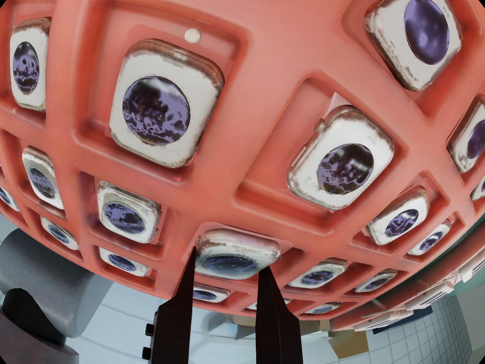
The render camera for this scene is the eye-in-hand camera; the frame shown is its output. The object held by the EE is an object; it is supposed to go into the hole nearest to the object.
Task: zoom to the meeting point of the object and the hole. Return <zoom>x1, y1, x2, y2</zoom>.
<zoom>120, 80, 380, 340</zoom>
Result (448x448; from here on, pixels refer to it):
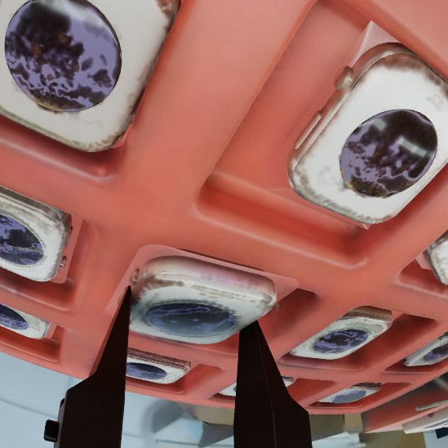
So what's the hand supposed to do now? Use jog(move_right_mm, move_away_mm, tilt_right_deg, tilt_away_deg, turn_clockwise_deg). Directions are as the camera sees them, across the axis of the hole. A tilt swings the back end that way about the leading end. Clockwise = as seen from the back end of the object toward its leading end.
jog(7.0, 21.0, -1, -6, 0)
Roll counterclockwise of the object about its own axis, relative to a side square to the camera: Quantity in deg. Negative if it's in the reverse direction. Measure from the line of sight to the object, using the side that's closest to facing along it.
-21
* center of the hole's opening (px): [212, 317]
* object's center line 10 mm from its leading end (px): [190, 321]
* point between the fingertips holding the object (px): [190, 302]
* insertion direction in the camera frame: [0.03, -0.63, 0.77]
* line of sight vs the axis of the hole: 62°
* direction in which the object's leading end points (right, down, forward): [0.02, -0.71, 0.71]
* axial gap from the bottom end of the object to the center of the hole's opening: 2.4 mm
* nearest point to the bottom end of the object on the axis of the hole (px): [212, 323]
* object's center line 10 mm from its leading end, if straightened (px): [190, 320]
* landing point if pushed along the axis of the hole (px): [192, 284]
